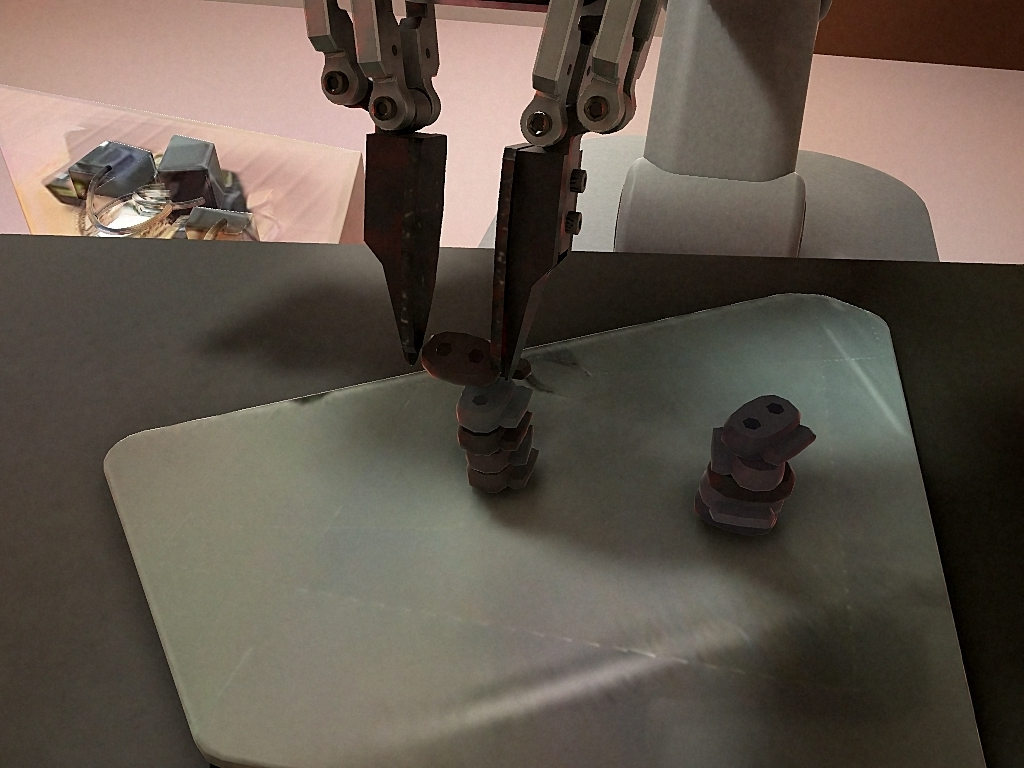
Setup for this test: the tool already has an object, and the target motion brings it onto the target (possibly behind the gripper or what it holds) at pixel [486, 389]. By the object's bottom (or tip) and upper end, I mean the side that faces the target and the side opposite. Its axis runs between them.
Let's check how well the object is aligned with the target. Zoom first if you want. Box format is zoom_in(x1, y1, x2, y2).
zoom_in(370, 280, 550, 460)
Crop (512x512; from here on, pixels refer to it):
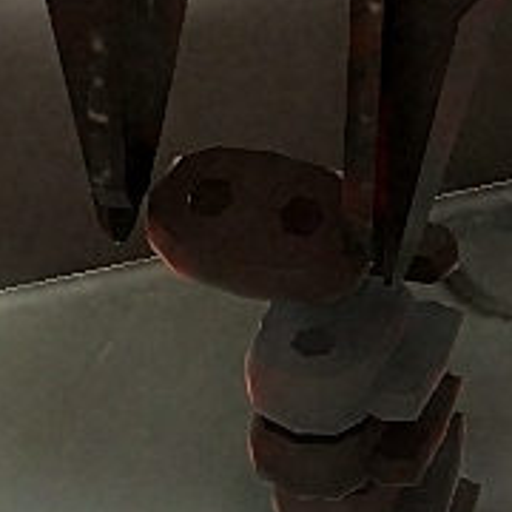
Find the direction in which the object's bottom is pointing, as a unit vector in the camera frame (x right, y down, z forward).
[0.13, 0.45, 0.88]
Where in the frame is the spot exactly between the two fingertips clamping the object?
(256, 266)
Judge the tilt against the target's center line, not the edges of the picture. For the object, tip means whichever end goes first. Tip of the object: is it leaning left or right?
Right.
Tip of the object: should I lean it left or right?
Left.
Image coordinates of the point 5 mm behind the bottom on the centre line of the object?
(260, 218)
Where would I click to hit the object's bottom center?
(269, 243)
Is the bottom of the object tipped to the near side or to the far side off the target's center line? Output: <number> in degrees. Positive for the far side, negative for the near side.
23
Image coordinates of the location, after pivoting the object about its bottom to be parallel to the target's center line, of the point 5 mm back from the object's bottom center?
(266, 201)
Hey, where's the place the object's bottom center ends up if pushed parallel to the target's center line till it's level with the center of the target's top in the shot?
(272, 291)
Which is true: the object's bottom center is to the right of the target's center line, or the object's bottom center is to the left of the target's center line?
left
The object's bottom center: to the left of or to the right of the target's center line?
left
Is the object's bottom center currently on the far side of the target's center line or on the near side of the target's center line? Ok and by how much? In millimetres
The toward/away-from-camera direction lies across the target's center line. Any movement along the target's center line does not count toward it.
far side, 3.6 mm
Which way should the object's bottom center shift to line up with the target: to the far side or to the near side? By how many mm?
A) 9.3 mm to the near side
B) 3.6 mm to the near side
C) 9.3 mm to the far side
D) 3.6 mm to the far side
B
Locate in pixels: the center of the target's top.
(330, 312)
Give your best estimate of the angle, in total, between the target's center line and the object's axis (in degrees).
24°
